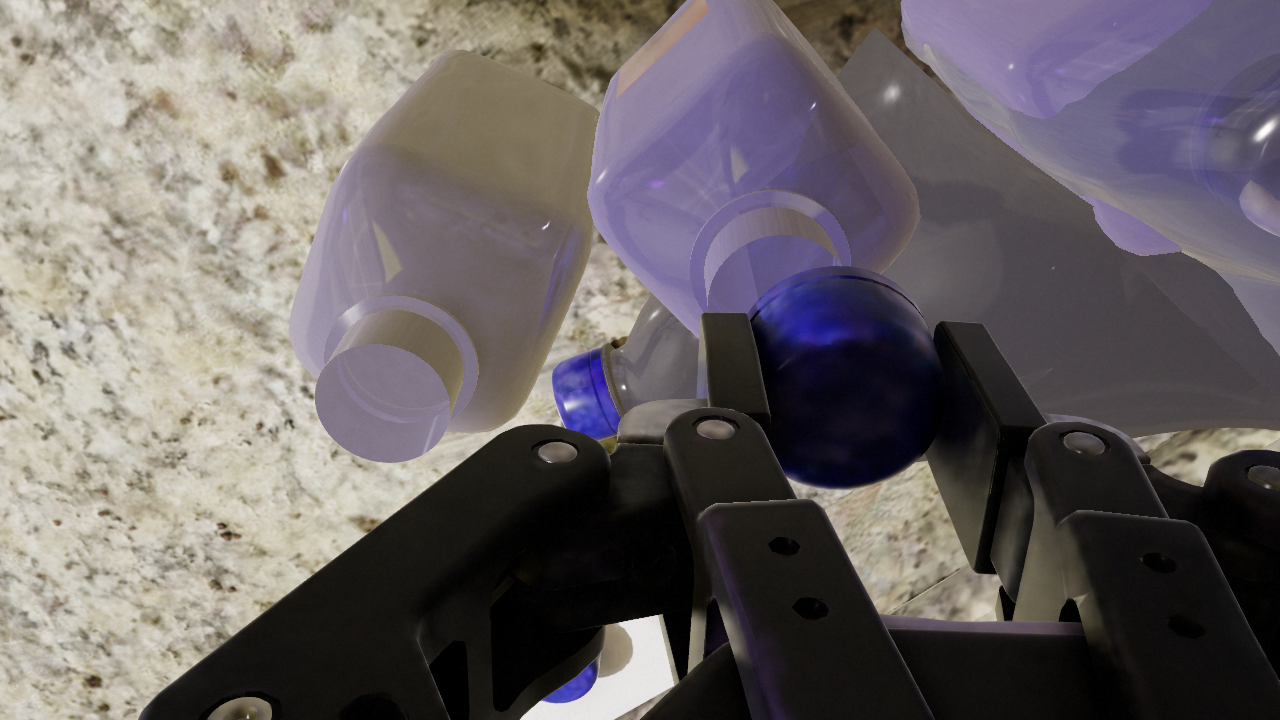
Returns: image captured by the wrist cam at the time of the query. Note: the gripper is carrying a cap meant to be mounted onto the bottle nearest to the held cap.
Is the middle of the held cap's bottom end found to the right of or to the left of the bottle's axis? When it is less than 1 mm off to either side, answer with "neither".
Right

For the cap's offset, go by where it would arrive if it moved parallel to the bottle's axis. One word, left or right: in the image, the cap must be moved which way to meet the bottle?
left

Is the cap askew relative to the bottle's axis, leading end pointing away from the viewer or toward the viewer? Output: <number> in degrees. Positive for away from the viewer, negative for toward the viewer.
-4

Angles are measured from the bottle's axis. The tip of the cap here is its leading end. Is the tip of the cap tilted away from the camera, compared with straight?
No

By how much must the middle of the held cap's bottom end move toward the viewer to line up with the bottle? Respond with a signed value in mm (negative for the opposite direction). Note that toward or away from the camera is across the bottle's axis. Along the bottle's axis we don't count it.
-0.2

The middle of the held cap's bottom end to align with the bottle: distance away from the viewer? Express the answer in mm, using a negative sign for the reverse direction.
0.2
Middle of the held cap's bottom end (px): (830, 351)
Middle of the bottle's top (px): (778, 302)
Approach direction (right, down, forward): [0.01, -0.44, 0.90]
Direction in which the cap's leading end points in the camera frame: [0.03, -0.52, 0.85]

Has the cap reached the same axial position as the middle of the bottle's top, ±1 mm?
No
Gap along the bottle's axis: 24.6 mm
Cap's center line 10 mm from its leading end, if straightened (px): (840, 379)
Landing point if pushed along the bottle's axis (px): (810, 292)
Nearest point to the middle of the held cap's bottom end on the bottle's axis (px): (795, 362)
